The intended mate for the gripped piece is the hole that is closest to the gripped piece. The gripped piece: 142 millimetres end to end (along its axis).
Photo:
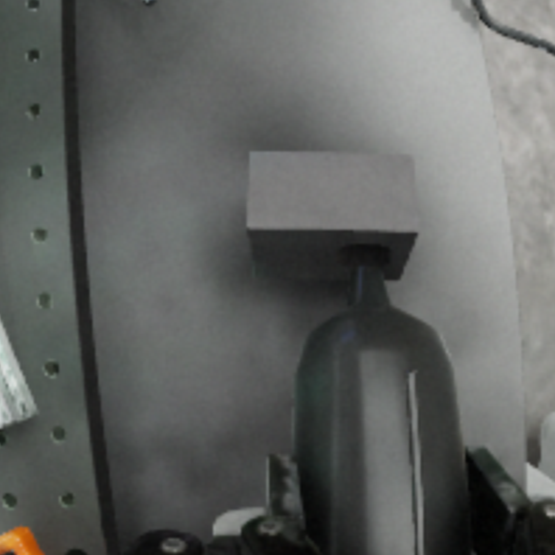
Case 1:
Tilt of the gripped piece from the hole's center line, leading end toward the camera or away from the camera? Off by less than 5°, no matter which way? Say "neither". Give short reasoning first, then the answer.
If it were straight, the gripped piece would be seen about 66° from end-on
It's seen about 58° from end-on
Its rear end leans 66 - 58 = 8° toward the camera, so its leading end points away from the camera
Answer: Away
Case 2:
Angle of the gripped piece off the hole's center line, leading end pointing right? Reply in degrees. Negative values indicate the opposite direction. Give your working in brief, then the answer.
Leading end at [366, 273]
50 mm back along its center line: [375, 429]
If it were straight, that would be at [369, 435]
The difference has a component of 5.8 px right
At about 3.56 px/mm, that's 5.8 / 3.56 = 1.6 mm
Its rear end leans asin(1.6 / 50) = 2° that way, so its leading end points left
Answer: -2
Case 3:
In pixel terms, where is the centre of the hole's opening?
[364, 256]
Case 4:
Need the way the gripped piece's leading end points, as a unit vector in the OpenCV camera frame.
[0.03, -0.93, 0.37]
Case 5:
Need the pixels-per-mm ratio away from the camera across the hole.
1.4
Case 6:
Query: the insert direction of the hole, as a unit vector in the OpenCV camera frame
[0.03, -0.97, 0.24]
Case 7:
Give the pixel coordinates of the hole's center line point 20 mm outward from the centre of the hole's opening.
[366, 316]
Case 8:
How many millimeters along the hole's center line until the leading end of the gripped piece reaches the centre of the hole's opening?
5.8 mm
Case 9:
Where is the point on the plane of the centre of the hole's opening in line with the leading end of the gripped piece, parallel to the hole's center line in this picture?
[365, 256]
